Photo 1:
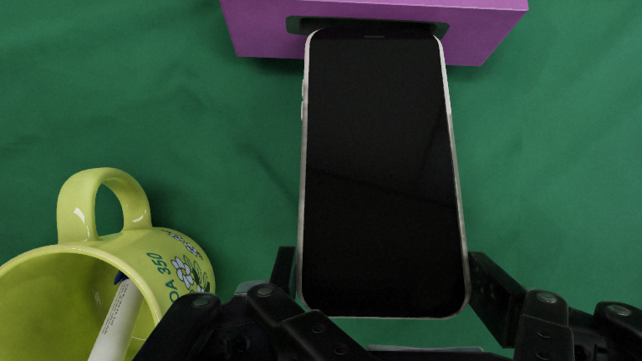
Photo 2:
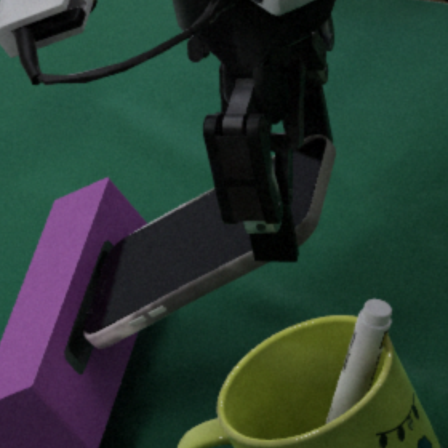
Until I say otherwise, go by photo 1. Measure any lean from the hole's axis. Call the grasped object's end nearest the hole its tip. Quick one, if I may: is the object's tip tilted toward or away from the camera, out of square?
Away
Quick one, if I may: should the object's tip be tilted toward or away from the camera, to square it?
Toward
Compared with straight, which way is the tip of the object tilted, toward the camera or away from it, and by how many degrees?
Away from the camera, 5°
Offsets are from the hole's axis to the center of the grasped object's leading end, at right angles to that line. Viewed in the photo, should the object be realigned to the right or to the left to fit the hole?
Left
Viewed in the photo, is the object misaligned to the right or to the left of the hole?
Right
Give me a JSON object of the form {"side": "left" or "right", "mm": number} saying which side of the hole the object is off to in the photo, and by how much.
{"side": "right", "mm": 3.1}
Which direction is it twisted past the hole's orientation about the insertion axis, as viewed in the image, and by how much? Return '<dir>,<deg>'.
counterclockwise,2
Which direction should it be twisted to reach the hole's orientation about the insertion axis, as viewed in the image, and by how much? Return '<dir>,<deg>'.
clockwise,2
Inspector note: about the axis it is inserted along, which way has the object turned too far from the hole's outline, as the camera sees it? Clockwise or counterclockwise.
counterclockwise
